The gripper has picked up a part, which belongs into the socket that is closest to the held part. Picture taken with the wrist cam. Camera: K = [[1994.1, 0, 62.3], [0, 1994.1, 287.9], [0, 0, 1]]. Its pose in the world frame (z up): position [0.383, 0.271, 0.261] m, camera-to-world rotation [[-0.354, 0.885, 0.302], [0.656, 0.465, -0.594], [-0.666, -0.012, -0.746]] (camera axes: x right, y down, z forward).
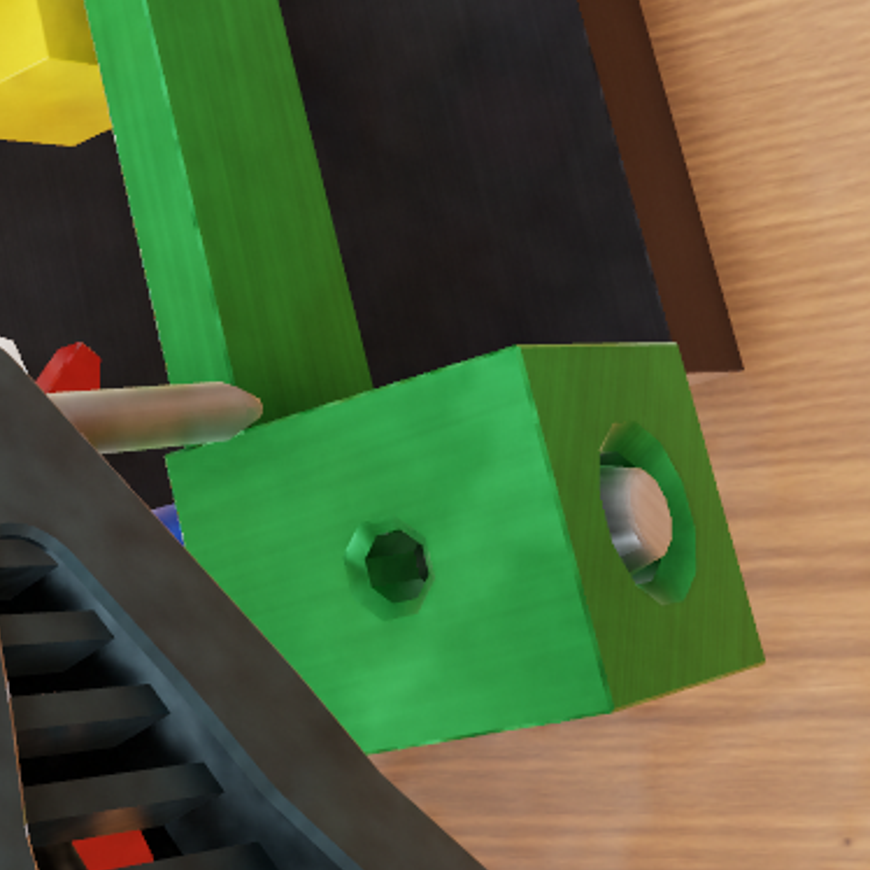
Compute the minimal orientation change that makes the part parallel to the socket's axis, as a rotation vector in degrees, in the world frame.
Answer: [1, -1, 0]

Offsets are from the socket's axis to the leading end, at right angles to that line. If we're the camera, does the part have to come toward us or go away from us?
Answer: toward us

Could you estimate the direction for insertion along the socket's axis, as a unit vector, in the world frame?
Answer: [0.00, 0.00, -1.00]

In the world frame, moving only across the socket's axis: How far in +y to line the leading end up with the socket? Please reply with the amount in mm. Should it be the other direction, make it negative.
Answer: 11

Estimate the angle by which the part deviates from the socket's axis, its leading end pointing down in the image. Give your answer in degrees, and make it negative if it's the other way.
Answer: -1

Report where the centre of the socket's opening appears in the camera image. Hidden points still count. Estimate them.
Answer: (388, 567)

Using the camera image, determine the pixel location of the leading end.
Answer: (255, 408)

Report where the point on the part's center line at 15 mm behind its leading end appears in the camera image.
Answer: (132, 419)

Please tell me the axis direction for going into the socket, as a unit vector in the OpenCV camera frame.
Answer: [0.67, 0.01, 0.75]

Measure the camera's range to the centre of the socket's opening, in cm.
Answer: 16.2 cm

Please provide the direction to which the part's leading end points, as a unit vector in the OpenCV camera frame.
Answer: [0.67, -0.01, 0.75]

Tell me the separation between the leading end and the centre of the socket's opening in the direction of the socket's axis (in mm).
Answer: 10 mm

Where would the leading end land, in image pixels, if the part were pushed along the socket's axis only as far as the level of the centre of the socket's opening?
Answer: (325, 404)
